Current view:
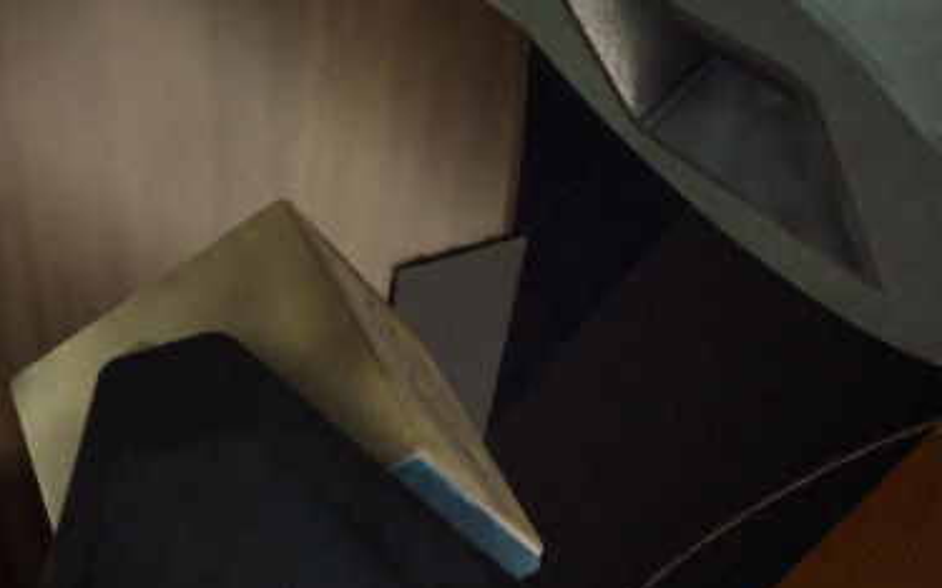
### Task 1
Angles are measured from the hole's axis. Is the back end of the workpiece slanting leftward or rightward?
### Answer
It slants leftward.
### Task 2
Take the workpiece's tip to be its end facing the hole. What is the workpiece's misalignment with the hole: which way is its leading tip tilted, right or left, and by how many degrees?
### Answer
Right, 10 degrees
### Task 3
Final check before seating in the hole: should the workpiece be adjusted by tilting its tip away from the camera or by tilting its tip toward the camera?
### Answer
It should be adjusted by tilting its tip 4° away from the camera.
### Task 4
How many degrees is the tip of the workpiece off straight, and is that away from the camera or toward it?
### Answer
4°, toward the camera
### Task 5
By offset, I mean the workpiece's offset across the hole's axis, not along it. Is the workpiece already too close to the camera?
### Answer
Yes
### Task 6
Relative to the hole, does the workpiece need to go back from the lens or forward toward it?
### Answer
Back from the lens, 7 mm.
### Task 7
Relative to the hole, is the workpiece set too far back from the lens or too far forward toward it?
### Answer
Too far forward toward the lens, 7 mm.
